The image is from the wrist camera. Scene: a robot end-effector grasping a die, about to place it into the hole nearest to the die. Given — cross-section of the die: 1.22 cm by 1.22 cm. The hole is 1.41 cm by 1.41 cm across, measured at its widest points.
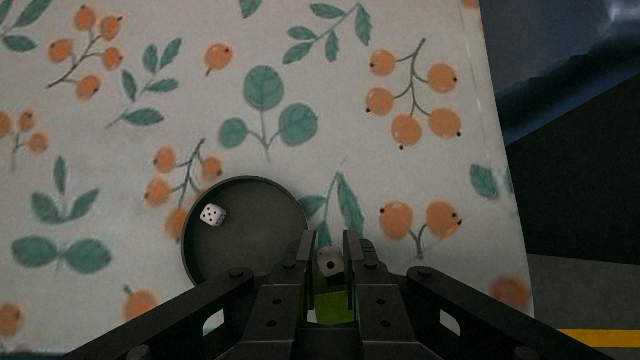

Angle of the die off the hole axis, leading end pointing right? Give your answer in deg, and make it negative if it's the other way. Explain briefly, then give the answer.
Leading end at (335, 270)
10 mm back along its center line: (327, 253)
If it were straight, that would be at (332, 251)
The difference has a component of 5.1 px left
At about 1.97 px/mm, that's 5.1 / 1.97 = 2.6 mm
Its back end leans asin(2.6 / 10) = 15° that way, so its leading end points right
=> 15

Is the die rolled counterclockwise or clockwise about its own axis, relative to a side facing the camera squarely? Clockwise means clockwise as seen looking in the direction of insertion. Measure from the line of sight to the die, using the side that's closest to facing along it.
clockwise

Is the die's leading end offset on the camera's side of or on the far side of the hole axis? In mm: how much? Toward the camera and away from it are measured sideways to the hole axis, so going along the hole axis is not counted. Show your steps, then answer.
Leading end at (335, 270), hole at (339, 278)
Gap along the axis ≈ 3.8 mm
Pushed straight in, it lands at (336, 277)
Its miss has a component of 1.5 px away from the camera
Scale that way ≈ 0.89 px/mm
Offset = 1.5 / 0.89 = 1.7 mm
=> far side, 1.7 mm
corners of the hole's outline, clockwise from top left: (325, 274), (351, 270), (354, 282), (325, 287)
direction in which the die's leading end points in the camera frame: [0.41, 0.90, 0.13]
